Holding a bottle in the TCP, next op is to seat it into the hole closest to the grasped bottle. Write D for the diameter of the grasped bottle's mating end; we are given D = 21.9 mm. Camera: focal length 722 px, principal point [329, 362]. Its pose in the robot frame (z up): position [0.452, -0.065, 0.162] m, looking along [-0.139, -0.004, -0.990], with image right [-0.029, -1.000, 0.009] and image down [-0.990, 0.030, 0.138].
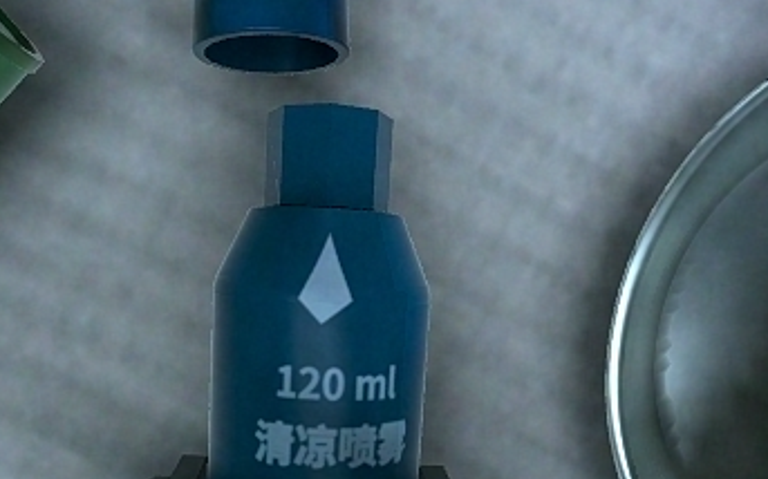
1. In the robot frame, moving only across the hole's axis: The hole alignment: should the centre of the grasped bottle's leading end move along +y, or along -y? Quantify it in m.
+y, 0.0109 m

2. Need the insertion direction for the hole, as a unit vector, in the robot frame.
[1.00, -0.03, 0.00]

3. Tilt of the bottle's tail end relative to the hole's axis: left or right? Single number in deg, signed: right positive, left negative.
-3.1

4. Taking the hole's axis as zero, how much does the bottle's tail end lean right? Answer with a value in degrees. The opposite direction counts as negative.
-3.1

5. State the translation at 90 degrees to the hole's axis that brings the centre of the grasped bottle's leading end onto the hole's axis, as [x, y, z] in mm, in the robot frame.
[0.3, 10.9, 0.0]
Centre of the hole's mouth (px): [271, 55]
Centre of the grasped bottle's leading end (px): [330, 116]
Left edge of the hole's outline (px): [204, 54]
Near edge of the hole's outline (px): [268, 34]
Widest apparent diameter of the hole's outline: 133 px
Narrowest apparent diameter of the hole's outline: 38 px
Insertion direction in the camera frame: [0.00, -0.99, -0.14]
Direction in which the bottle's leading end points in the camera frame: [0.05, -0.99, -0.14]
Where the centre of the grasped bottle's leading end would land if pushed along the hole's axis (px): [330, 55]
